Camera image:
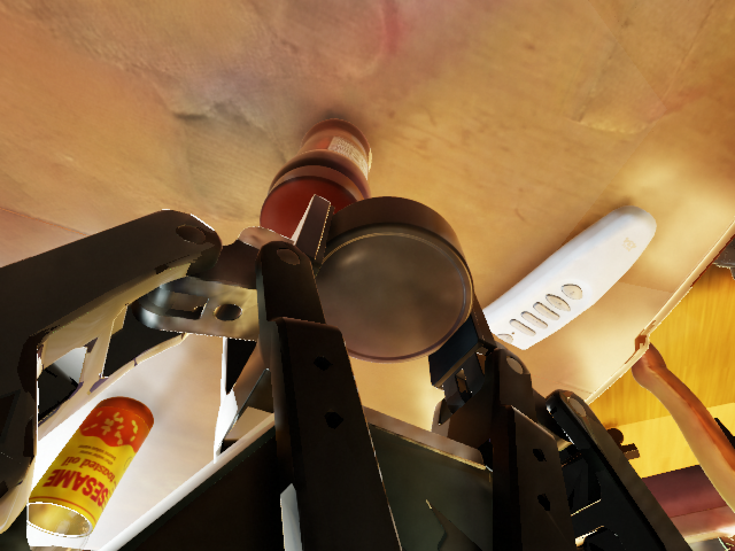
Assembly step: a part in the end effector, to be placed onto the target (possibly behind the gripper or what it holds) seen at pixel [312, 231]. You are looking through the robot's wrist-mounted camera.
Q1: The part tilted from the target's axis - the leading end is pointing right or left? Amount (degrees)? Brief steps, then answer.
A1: Leading end at (385, 268)
10 mm back along its center line: (386, 285)
If it were straight, that would be at (386, 285)
The difference has a component of 0.7 px left
At about 3.26 px/mm, that's 0.7 / 3.26 = 0.2 mm
Its rear end leans asin(0.2 / 10) = 1° that way, so its leading end points right
=> right, 1 degree
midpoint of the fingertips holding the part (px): (381, 257)
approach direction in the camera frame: [0.01, -0.54, 0.84]
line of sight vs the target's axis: 27 degrees
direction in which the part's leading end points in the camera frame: [0.03, -0.55, 0.83]
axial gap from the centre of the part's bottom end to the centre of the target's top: 22.5 mm
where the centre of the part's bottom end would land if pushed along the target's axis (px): (383, 236)
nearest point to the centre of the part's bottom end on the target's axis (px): (303, 261)
